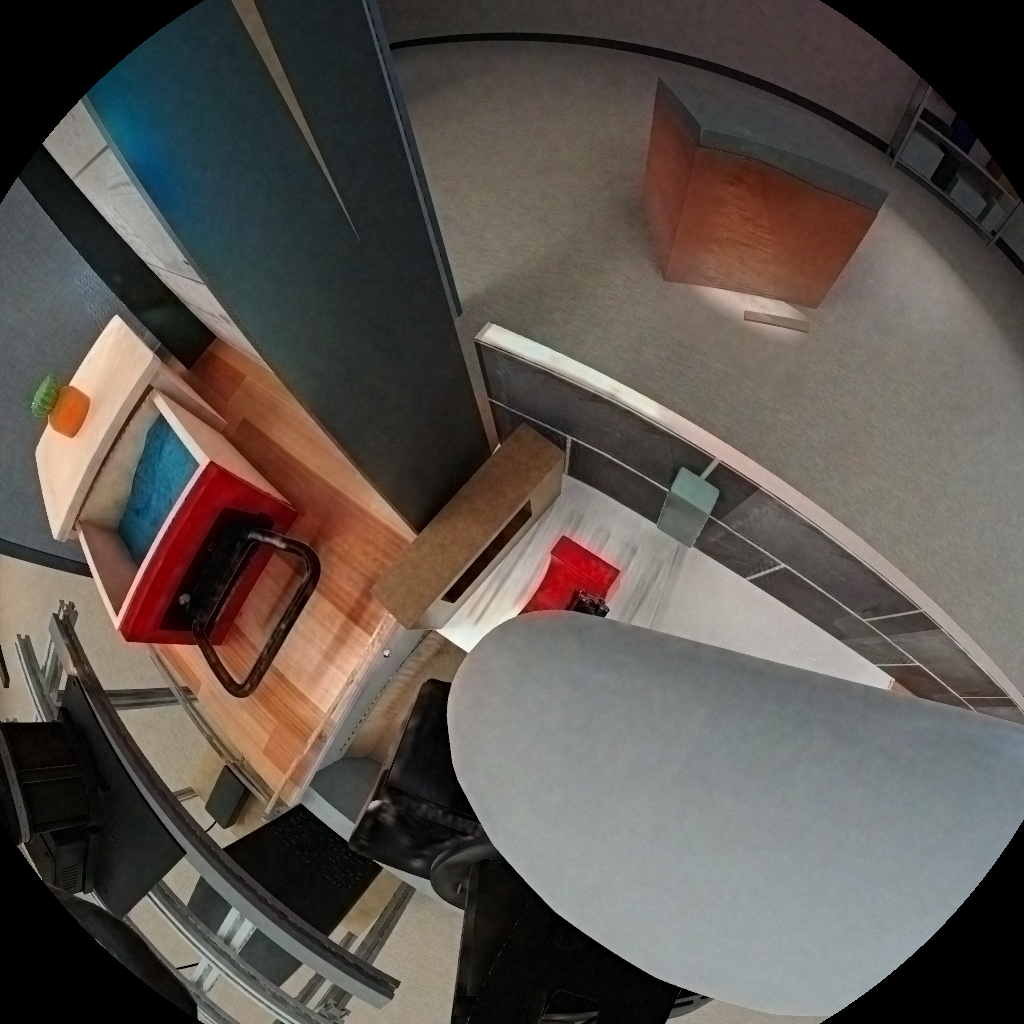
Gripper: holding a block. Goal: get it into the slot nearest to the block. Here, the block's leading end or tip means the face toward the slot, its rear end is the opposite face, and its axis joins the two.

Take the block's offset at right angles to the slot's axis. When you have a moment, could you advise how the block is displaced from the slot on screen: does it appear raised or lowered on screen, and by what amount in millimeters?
Lowered, 3.3 mm

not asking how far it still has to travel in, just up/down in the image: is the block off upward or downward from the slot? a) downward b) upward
a

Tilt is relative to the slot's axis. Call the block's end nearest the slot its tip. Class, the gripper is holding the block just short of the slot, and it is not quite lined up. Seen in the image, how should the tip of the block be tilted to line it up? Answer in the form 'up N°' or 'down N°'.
up 5°

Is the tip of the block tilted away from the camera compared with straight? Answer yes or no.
yes
